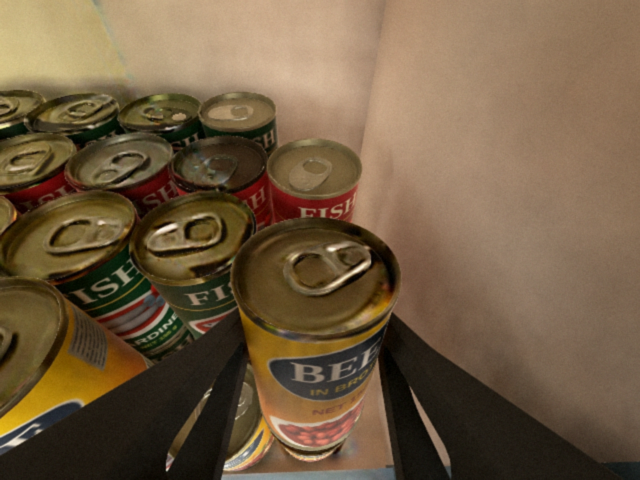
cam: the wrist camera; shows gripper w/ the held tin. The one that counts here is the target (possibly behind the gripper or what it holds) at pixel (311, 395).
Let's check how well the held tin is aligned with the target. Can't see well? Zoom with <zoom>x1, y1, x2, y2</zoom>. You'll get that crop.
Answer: <zoom>140, 130, 490, 480</zoom>
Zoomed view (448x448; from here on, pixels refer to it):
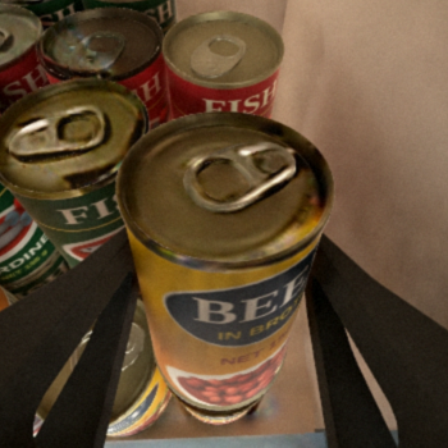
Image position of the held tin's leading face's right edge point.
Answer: (287, 331)
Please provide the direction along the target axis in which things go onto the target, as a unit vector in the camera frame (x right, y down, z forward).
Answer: [-0.03, 0.64, 0.77]
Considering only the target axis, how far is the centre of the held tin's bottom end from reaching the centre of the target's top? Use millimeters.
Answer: Hard to tell when looking along the axis: about 4 to 23 mm. A look from the side would help.
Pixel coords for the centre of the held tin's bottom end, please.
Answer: (220, 330)
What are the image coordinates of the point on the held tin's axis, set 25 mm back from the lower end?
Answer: (221, 298)
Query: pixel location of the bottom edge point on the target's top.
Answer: (218, 418)
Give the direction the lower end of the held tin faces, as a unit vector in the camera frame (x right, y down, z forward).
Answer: [-0.03, 0.78, 0.62]
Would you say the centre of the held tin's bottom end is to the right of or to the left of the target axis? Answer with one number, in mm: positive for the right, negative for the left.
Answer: +0.1
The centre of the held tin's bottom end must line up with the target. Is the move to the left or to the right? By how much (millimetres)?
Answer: 0.1 mm left
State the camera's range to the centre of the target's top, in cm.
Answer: 17.7 cm
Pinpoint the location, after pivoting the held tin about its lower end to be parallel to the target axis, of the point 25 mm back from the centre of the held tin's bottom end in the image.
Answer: (221, 313)
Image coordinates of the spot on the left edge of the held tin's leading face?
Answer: (153, 330)
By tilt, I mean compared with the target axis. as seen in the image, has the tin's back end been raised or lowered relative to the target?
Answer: it's been raised.
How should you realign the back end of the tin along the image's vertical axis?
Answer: Tilt it down
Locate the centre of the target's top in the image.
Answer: (219, 339)
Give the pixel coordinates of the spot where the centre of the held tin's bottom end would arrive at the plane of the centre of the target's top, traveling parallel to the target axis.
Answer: (220, 339)
